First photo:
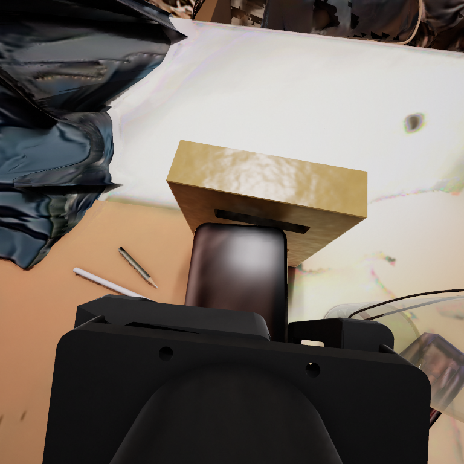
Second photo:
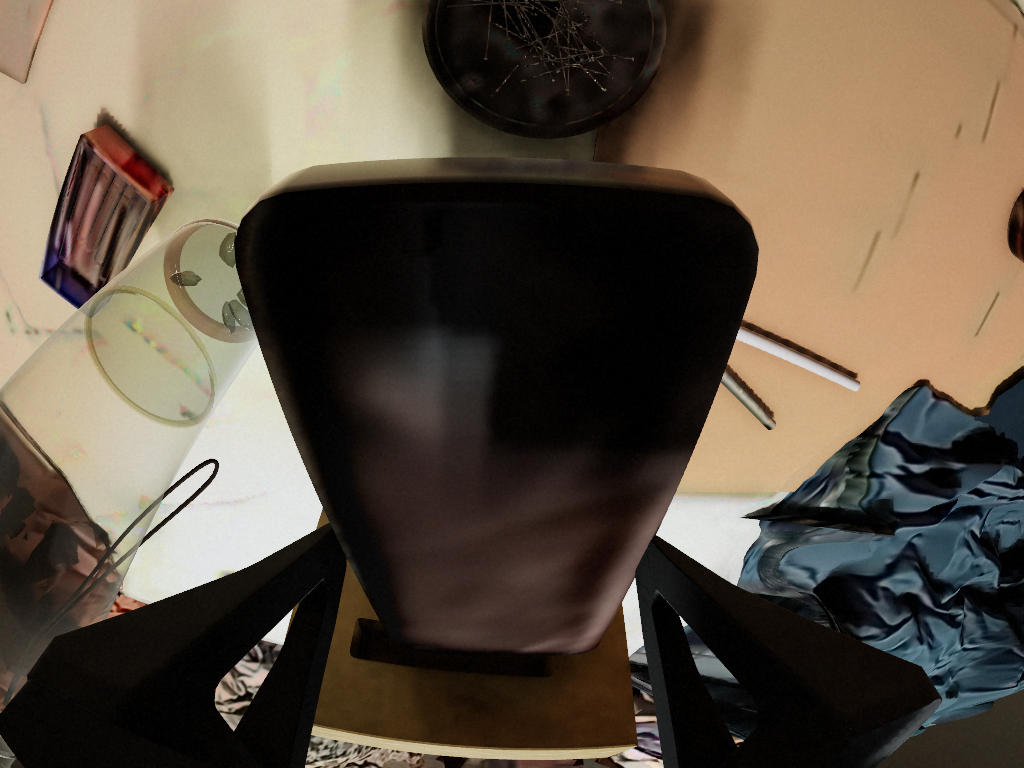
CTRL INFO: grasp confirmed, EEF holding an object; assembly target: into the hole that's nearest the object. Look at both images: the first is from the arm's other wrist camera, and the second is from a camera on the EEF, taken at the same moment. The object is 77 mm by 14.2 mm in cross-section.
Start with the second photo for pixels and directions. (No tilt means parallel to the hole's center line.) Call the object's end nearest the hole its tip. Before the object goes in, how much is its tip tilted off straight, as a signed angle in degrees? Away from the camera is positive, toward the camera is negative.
+2°
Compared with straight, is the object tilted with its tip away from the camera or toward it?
It's tilted with its tip away from the camera.
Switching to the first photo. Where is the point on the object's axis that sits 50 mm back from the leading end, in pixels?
(237, 285)
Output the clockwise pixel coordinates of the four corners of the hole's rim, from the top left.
(213, 208), (311, 226), (304, 234), (215, 217)
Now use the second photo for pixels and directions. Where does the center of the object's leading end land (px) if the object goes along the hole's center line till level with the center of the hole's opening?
(493, 646)
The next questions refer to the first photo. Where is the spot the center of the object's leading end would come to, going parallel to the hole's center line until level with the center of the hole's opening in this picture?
(242, 219)
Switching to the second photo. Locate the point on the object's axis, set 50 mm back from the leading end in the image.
(494, 588)
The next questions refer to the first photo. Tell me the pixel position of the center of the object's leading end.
(240, 226)
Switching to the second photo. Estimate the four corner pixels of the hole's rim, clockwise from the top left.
(356, 616), (552, 637), (554, 677), (348, 656)
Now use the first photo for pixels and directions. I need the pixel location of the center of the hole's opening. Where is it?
(260, 221)
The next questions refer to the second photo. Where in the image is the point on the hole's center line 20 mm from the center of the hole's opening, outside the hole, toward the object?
(456, 633)
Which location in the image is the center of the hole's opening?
(453, 650)
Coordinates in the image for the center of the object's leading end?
(495, 641)
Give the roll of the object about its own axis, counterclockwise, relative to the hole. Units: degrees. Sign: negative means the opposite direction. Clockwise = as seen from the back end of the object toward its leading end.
+1
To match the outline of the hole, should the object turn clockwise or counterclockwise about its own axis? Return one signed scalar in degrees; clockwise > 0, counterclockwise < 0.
+1
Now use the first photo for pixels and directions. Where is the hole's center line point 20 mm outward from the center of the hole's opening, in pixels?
(256, 243)
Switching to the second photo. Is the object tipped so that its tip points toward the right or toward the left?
Its tip points toward the right.
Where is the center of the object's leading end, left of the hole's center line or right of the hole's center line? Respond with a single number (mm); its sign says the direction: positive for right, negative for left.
+15
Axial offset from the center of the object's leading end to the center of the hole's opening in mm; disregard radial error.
7 mm
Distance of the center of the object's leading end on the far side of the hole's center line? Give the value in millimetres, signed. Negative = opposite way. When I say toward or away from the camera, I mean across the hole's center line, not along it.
+7
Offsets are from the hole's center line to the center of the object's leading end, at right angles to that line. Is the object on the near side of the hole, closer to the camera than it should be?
No
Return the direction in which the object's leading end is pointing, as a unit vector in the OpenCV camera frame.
[-0.03, 0.77, 0.64]
